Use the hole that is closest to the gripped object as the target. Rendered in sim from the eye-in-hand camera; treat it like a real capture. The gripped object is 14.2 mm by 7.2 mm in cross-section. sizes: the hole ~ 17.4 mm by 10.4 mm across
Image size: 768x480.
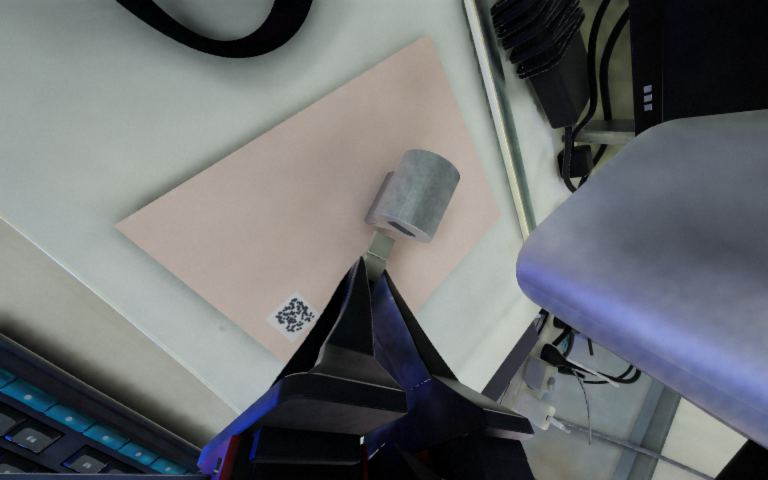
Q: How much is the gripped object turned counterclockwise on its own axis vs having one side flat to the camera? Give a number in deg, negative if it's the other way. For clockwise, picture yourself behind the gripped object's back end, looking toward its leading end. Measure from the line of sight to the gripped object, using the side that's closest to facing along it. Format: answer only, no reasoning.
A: -19
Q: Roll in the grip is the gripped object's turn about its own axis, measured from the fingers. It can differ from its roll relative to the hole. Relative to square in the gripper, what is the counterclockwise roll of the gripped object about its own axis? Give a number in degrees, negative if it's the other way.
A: 7
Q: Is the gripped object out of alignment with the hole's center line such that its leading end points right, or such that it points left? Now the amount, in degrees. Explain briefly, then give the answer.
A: Leading end at (385, 235)
20 mm back along its center line: (369, 270)
If it were straight, that would be at (368, 269)
The difference has a component of 0.9 px right
At about 1.94 px/mm, that's 0.9 / 1.94 = 0.5 mm
Its back end leans asin(0.5 / 20) = 1° that way, so its leading end points left
Answer: left, 1 degree
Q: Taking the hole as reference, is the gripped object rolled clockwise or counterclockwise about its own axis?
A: counterclockwise
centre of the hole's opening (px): (401, 229)
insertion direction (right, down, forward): [0.43, -0.89, 0.13]
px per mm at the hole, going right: 1.9
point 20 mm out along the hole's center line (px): (385, 263)
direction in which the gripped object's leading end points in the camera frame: [0.41, -0.90, 0.14]
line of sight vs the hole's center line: 78 degrees
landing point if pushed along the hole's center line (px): (390, 223)
